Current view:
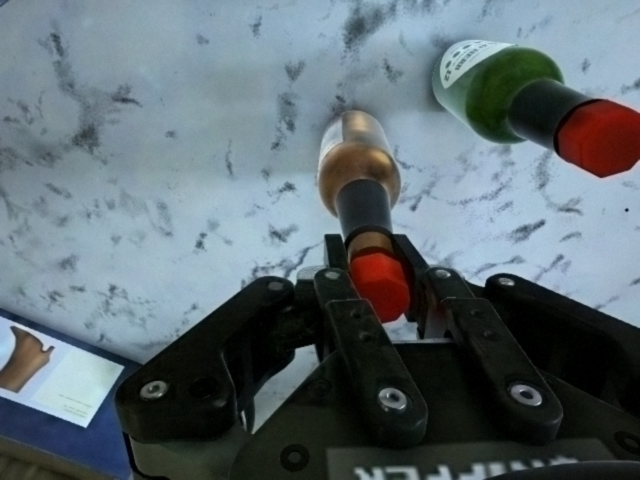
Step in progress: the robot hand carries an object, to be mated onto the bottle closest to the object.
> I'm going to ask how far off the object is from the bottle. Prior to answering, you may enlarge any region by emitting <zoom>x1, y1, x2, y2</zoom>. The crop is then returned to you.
<zoom>300, 190, 430, 320</zoom>
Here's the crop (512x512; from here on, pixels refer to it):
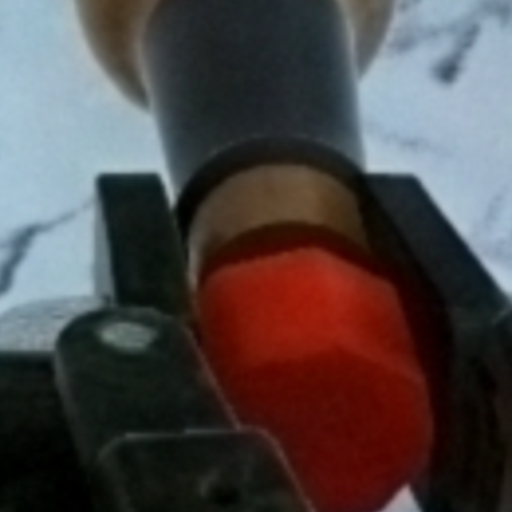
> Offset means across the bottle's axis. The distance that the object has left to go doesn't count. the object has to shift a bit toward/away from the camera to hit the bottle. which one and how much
away, 2.1 mm
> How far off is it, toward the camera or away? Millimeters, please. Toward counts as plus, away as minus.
+2.1 mm
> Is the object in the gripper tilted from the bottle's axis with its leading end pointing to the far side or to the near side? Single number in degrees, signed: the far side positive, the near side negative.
-3
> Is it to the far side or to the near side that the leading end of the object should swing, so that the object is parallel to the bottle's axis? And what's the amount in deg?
3° to the far side
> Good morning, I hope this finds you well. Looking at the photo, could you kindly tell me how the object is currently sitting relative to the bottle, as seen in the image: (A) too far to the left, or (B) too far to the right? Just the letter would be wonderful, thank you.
A
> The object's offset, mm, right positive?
-1.0 mm
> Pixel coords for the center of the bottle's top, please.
[288, 301]
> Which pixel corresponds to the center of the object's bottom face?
[285, 347]
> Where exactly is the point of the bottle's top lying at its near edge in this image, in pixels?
[277, 221]
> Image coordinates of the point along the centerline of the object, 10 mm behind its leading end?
[304, 413]
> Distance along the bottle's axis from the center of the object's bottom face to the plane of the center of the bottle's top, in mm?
10.9 mm
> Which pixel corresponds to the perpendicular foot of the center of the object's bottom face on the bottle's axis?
[297, 363]
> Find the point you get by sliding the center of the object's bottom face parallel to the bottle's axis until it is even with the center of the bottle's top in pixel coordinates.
[276, 287]
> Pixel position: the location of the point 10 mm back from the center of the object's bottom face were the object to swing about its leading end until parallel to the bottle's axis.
[293, 410]
